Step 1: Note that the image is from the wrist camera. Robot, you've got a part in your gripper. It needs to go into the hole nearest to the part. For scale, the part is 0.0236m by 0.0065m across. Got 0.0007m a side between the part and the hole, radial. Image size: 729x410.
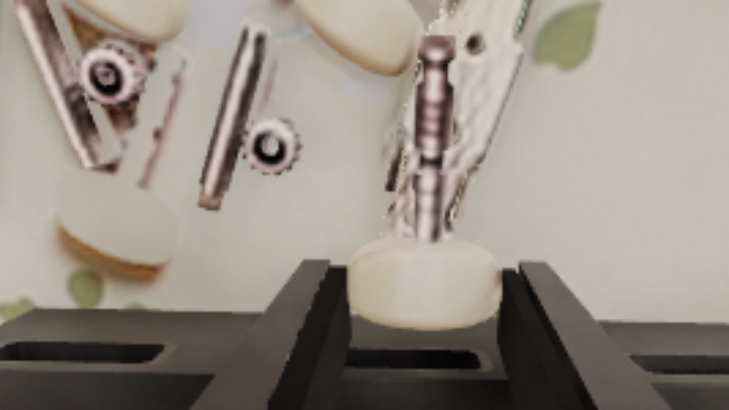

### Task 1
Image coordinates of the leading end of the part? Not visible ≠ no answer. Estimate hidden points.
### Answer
(422, 324)

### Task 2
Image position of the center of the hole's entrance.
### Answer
(401, 358)

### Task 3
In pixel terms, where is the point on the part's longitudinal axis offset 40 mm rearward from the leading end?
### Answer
(433, 49)

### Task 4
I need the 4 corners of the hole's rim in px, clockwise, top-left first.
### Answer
(325, 347), (475, 350), (484, 370), (320, 367)

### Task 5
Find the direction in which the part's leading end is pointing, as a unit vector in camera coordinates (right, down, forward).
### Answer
[-0.02, 0.95, 0.32]

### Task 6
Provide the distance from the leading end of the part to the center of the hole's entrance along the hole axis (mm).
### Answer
6 mm

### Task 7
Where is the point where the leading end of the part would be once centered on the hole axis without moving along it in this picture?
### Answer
(403, 322)

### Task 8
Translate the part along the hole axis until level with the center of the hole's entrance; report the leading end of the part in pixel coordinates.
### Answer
(420, 360)

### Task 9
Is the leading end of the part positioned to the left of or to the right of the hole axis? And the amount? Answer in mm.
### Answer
right, 3 mm

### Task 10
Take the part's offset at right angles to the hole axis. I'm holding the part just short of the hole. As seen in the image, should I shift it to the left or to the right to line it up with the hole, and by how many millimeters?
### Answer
To the left, 3 mm

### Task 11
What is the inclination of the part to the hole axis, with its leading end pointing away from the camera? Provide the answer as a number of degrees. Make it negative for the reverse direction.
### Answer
7
